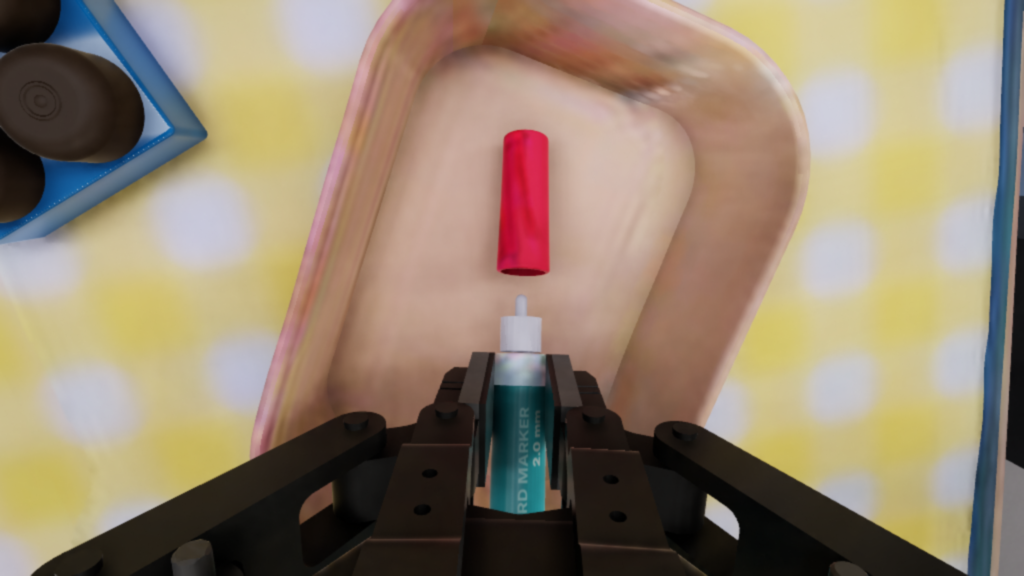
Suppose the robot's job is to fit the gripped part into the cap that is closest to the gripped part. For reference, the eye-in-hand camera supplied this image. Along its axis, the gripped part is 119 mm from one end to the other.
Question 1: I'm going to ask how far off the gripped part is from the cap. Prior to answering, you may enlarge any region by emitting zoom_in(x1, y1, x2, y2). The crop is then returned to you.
zoom_in(380, 250, 600, 470)
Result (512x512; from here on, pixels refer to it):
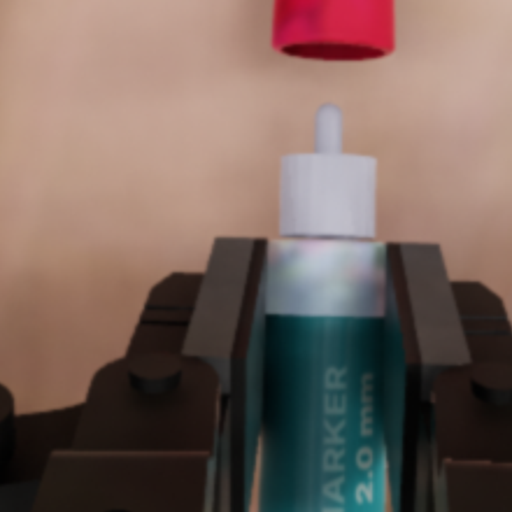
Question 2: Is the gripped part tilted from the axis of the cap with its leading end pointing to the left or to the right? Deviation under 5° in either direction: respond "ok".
ok
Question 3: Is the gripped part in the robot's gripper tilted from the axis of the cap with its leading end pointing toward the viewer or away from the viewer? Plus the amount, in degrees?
away, 1°
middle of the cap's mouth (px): (332, 51)
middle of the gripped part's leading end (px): (329, 103)
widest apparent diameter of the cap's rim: 105 px
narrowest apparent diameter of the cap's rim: 17 px
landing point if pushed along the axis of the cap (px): (330, 53)
